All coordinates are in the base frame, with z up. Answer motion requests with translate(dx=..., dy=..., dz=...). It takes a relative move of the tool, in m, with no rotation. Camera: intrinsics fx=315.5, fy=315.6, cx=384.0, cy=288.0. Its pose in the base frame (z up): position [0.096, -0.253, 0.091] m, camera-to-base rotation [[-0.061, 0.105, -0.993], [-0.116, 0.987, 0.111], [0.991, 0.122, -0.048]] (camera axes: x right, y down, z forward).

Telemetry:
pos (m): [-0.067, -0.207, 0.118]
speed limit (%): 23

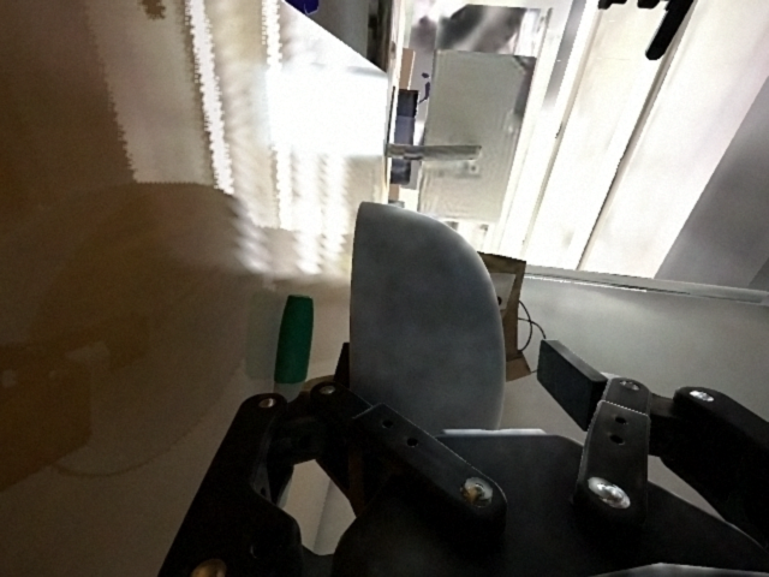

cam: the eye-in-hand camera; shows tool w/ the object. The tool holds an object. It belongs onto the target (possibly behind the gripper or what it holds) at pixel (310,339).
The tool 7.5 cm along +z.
translate(dx=0.000, dy=0.000, dz=0.075)
